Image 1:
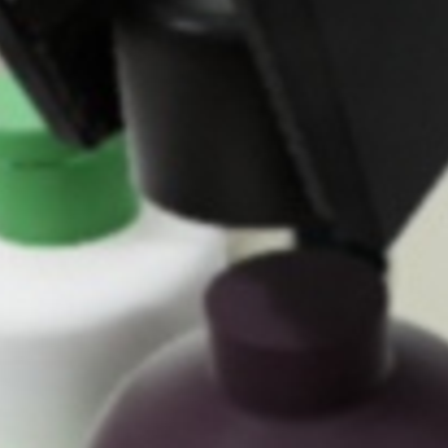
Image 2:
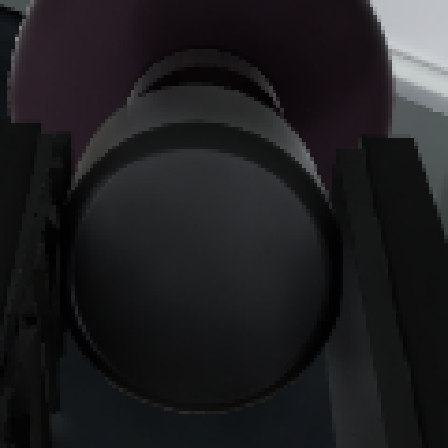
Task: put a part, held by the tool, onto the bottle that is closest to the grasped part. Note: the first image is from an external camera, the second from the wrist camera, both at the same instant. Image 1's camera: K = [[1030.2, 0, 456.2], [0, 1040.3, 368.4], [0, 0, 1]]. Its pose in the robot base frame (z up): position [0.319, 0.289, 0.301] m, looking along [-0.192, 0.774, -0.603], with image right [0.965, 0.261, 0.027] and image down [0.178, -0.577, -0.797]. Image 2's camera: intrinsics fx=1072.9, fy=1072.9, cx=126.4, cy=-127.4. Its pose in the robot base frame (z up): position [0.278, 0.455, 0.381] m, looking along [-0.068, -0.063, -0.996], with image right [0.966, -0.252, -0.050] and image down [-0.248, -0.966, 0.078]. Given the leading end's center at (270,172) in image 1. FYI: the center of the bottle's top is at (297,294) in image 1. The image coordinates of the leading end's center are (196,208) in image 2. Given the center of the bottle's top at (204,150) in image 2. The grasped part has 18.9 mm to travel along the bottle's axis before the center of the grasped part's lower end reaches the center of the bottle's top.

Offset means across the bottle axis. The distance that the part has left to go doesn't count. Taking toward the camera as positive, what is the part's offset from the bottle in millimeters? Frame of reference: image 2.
-2 mm
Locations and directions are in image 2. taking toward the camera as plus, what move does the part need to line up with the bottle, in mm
+2 mm
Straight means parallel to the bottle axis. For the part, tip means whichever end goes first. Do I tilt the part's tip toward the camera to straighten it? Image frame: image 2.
Yes.
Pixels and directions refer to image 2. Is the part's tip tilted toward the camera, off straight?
No.
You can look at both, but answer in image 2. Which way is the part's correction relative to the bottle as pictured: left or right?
Right
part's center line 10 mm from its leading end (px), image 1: (266,95)
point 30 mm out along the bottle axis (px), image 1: (281,87)
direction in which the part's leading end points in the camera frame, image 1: [-0.05, 0.83, 0.56]
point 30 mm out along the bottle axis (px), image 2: (210,230)
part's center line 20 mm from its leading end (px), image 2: (197,264)
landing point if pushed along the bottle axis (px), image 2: (194,160)
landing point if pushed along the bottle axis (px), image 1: (281,296)
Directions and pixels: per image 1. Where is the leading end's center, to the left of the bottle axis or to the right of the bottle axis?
left
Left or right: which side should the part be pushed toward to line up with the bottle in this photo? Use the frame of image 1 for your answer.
right
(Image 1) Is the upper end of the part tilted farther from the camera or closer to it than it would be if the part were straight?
farther
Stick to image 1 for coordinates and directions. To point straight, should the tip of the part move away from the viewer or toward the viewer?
away
